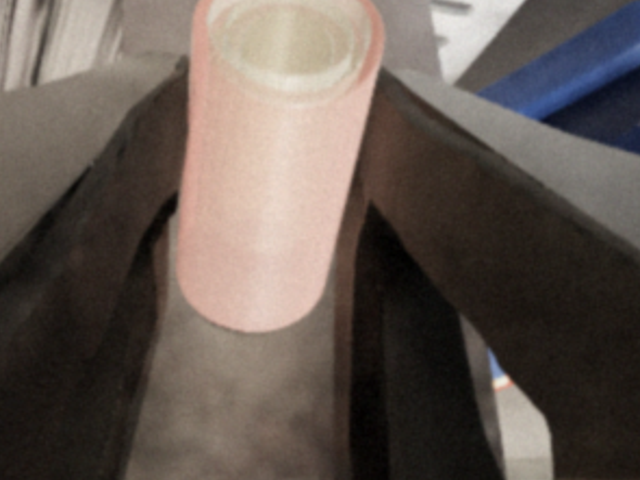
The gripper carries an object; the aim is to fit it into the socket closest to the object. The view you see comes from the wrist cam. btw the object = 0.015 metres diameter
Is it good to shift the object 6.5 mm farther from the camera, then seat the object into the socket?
No. Tilt the object's tail end 10 degrees left and 9 degrees closer to the camera, pivoting on its leading end. Then make that move, and slide it straight in.
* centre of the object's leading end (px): [251, 268]
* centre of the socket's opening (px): [251, 264]
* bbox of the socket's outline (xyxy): [178, 199, 325, 332]
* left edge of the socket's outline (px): [178, 276]
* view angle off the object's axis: 32 degrees
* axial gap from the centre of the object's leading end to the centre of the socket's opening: 15.8 mm
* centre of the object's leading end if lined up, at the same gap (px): [241, 211]
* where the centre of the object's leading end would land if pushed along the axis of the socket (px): [260, 315]
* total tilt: 14 degrees
